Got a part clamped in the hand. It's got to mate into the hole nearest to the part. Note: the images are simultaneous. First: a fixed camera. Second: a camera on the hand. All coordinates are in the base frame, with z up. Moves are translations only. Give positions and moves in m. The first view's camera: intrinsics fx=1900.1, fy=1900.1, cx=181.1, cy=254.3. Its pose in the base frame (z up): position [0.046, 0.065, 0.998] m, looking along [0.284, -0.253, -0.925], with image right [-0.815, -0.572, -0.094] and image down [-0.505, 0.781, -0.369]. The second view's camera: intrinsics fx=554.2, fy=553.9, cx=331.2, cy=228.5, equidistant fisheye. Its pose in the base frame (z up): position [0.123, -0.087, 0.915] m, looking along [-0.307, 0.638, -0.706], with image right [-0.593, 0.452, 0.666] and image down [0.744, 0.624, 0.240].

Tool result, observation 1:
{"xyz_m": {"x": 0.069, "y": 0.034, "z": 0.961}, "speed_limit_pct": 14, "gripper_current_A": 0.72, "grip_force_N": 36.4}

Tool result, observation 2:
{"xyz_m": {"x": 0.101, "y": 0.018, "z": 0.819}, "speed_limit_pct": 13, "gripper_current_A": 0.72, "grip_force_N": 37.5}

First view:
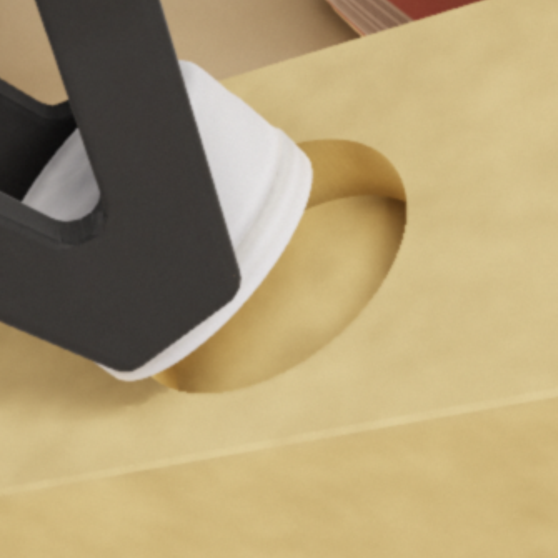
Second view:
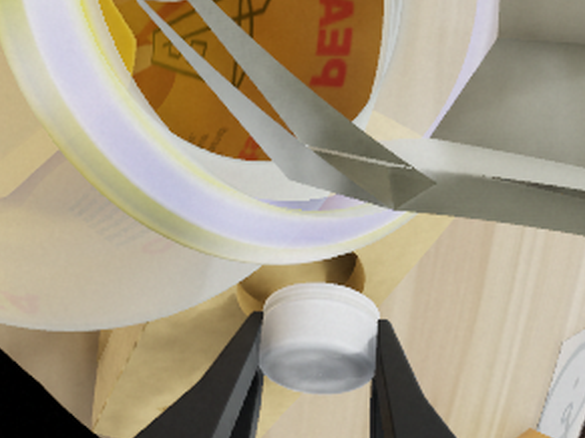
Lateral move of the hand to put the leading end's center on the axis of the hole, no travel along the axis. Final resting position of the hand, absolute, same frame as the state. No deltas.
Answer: {"x": 0.102, "y": 0.013, "z": 0.818}

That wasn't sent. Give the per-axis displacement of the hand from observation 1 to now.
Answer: {"x": 0.032, "y": -0.016, "z": -0.142}

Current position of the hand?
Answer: {"x": 0.101, "y": 0.018, "z": 0.819}
